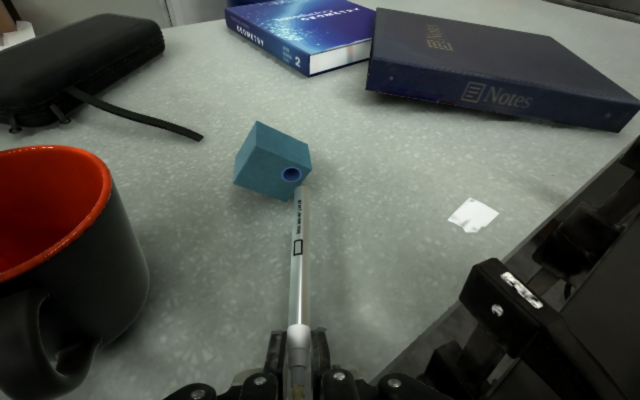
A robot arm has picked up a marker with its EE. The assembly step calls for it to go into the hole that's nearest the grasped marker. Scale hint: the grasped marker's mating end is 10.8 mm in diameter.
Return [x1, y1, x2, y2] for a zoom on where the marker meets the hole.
[250, 140, 360, 250]
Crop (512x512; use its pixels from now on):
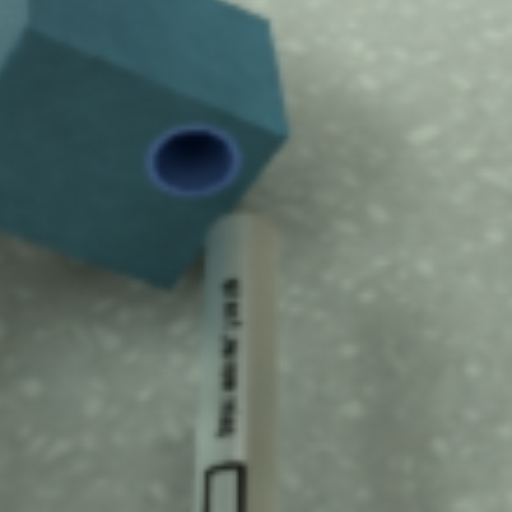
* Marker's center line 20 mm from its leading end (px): [240, 331]
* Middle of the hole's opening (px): [193, 161]
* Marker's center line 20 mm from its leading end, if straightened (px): [255, 331]
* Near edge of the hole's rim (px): [189, 131]
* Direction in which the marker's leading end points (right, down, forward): [-0.03, -0.70, 0.71]
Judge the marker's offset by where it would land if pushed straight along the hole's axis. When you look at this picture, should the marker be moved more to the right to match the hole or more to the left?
left
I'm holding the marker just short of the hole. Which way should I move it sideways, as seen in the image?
Left.
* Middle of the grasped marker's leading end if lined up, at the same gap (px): [202, 249]
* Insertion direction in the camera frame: [-0.13, -0.70, 0.70]
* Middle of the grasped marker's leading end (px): [242, 234]
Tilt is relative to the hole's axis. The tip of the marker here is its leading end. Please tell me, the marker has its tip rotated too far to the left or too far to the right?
Too far to the right.
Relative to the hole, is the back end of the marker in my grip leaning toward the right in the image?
No
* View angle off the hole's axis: 40 degrees
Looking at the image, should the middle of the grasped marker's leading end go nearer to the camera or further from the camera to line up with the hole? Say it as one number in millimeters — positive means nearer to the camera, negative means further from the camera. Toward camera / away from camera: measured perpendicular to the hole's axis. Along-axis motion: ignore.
-2.1
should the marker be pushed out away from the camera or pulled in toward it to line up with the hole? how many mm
pushed out away from the camera, 2.1 mm
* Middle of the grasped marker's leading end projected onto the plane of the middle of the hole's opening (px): [230, 147]
